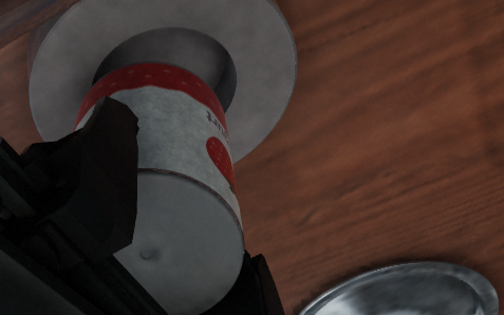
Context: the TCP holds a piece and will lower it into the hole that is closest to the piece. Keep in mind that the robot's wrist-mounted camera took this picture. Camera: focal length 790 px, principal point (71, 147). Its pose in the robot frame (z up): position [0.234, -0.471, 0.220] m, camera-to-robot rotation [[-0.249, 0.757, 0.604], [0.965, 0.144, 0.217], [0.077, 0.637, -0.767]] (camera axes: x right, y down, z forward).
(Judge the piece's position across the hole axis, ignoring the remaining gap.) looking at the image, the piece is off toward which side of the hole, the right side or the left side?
the left side
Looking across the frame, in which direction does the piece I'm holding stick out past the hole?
To the left.
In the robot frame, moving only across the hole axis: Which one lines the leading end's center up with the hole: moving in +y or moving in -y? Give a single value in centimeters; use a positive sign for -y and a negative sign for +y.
-0.6
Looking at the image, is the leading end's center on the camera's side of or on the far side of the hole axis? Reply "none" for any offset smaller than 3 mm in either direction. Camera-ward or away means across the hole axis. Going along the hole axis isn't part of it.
none
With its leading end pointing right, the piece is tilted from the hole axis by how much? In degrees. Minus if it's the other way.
7
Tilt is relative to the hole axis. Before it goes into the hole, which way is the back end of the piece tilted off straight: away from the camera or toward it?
The back end is tilted 12° toward the camera.
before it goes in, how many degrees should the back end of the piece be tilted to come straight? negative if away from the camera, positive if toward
-12°
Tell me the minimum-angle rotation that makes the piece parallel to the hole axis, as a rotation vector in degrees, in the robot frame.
[-12, 6, 0]
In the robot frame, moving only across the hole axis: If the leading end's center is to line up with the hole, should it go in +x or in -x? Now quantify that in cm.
0.4 cm -x
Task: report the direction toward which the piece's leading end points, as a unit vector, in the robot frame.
[0.11, 0.21, -0.97]
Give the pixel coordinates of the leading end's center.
(150, 127)
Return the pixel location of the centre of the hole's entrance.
(163, 90)
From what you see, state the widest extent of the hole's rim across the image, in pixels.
148
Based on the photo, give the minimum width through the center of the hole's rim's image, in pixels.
117
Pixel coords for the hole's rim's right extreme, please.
(236, 71)
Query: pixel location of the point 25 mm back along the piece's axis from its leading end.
(149, 172)
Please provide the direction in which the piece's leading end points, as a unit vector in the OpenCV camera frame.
[0.10, -0.51, 0.86]
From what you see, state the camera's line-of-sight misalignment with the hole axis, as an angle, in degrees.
37
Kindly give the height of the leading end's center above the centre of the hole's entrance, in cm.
1.5
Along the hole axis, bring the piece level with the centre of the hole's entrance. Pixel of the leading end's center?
(142, 97)
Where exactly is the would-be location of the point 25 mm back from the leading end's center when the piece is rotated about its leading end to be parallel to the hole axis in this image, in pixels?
(164, 184)
